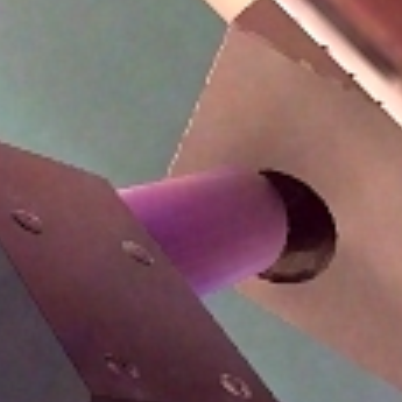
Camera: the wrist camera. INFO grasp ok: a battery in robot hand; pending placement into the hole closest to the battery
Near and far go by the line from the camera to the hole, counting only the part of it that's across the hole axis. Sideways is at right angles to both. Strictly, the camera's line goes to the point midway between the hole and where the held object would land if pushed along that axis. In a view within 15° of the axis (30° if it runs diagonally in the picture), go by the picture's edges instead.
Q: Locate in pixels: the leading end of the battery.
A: [240, 220]
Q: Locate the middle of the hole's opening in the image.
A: [274, 228]
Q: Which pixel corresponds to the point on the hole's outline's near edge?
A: [308, 184]
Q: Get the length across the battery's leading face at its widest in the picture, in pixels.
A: 112
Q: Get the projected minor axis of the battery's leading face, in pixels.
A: 97
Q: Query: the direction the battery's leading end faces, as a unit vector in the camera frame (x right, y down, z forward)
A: [0.67, -0.01, 0.74]
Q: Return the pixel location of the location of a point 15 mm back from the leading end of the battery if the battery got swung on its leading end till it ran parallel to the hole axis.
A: [201, 270]
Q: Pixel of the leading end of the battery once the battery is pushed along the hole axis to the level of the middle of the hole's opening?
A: [252, 204]
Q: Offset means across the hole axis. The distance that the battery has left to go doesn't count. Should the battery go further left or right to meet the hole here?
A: right
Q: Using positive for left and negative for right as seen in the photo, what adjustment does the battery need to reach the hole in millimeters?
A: -5.3 mm
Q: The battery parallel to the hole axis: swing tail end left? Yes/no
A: No
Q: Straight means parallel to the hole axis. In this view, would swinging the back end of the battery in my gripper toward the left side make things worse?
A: Yes
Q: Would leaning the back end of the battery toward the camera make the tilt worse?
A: Yes
